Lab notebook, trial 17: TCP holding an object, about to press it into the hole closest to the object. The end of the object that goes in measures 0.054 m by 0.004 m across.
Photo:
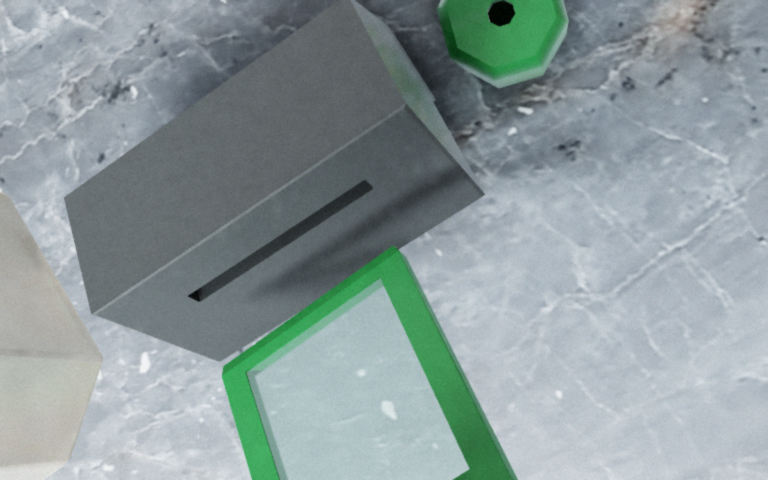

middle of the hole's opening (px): x=279, y=243
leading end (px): x=308, y=308
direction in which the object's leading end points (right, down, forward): [-0.35, -0.72, 0.60]
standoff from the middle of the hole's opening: 2.02 cm
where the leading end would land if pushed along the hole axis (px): x=282, y=242

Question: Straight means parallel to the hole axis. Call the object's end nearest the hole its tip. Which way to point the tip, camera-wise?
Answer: Toward the camera.

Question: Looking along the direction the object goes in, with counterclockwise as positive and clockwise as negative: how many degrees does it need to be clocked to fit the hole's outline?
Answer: -2°

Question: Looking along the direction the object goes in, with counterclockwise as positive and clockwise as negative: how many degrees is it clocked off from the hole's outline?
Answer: 2°

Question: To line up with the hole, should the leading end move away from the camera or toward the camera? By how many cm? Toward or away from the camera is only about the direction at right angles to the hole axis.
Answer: toward, 0.04 cm

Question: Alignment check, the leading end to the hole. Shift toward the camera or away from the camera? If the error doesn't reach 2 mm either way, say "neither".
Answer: neither
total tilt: 6 deg
